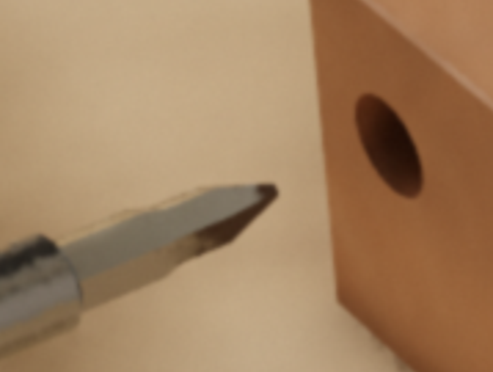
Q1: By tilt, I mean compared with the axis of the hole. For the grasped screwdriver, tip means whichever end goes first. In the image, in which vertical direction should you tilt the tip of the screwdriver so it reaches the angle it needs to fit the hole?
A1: Up
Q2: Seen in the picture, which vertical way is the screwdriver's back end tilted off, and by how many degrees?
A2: Up, 4.1°
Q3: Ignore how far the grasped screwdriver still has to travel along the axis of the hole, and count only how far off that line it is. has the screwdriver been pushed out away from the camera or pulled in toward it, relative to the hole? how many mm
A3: pulled in toward the camera, 4.8 mm
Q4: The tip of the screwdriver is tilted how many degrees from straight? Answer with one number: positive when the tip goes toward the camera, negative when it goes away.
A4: -3.5°
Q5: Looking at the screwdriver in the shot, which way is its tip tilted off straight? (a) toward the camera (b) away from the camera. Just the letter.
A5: b
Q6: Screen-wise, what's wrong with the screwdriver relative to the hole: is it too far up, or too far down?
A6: It's too far up on the screen.
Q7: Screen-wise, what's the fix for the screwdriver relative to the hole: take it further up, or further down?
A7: Take it further down on the screen.
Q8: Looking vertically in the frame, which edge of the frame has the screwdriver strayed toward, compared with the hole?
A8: The top edge
